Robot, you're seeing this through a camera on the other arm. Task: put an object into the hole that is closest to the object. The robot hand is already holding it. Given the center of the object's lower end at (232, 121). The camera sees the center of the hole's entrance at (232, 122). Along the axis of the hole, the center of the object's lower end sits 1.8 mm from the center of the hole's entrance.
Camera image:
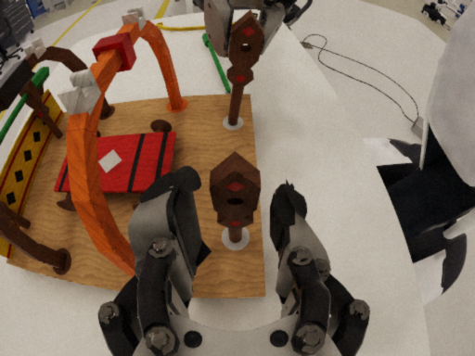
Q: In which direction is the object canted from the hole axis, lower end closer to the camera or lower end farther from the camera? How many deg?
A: farther, 10 degrees
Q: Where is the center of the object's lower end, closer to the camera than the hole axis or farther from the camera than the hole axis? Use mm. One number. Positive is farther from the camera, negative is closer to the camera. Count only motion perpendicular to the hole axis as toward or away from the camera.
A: -0.2
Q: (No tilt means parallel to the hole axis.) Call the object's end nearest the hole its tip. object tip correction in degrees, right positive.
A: 6
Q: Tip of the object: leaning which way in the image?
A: Left
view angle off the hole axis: 44 degrees
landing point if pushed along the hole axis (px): (232, 122)
